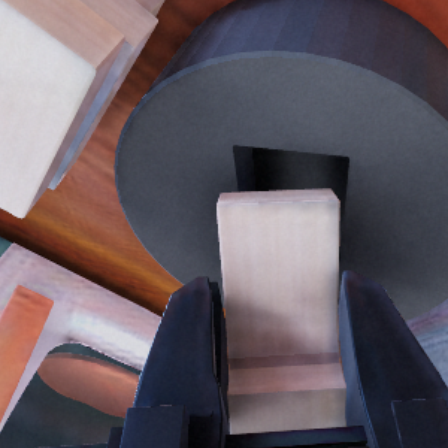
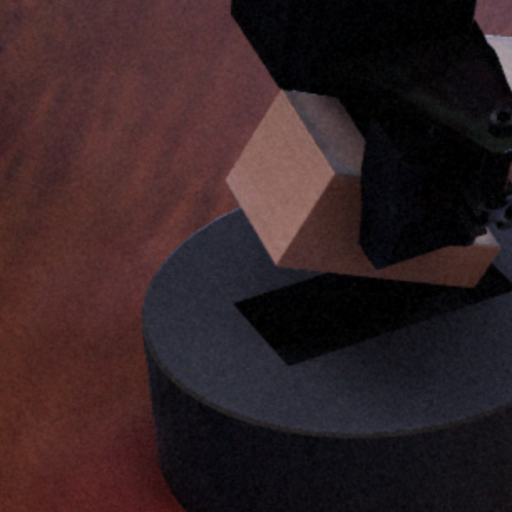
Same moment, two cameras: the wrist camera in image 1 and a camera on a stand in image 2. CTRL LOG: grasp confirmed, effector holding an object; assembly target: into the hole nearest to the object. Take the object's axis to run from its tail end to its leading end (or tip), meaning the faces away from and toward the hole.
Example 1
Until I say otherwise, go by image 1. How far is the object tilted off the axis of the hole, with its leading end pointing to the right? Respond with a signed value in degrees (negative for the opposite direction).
-9
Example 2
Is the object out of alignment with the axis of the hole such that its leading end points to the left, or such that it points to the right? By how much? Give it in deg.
Left, 9°
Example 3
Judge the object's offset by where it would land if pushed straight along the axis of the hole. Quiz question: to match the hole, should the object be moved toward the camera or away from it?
Toward it
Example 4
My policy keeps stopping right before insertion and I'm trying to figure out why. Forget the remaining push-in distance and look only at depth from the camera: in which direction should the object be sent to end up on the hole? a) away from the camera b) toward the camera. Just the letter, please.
b
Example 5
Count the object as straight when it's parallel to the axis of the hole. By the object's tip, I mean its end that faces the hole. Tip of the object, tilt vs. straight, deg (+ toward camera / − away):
-31°
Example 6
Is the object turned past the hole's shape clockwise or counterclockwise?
counterclockwise
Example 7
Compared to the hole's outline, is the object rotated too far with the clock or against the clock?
against
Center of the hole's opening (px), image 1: (291, 233)
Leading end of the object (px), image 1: (279, 292)
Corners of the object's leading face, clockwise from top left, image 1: (219, 192), (331, 187), (330, 377), (235, 383)
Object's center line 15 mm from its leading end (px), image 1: (282, 317)
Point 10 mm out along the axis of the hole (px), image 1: (285, 257)
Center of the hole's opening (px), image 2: (375, 296)
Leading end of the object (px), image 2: (350, 236)
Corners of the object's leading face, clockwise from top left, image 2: (223, 180), (420, 206), (474, 289), (275, 268)
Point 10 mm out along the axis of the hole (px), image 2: (373, 261)
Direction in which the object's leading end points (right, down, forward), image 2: [-0.50, 0.72, 0.48]
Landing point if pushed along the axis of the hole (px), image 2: (355, 302)
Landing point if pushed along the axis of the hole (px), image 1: (292, 245)
